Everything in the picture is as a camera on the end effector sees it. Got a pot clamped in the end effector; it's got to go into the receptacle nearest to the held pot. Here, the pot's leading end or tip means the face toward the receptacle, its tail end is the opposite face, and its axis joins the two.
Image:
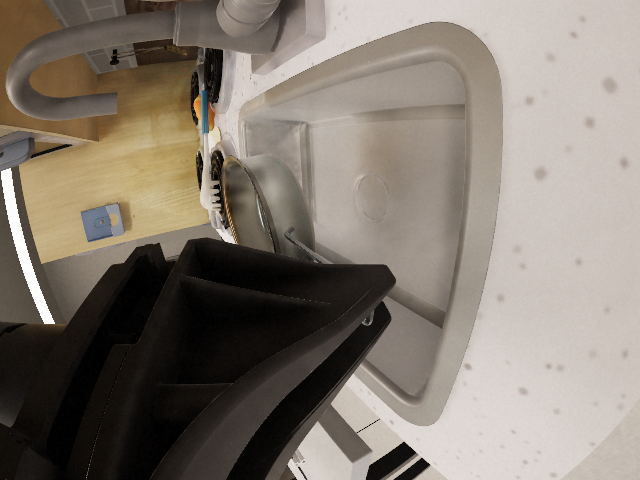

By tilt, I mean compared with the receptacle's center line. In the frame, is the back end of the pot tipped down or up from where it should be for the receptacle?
down

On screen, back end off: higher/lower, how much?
Lower, 6°

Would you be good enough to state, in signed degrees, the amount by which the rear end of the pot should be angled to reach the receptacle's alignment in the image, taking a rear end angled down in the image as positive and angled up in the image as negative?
-6°

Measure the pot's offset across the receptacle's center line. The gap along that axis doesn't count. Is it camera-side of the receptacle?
No.

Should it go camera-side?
Yes.
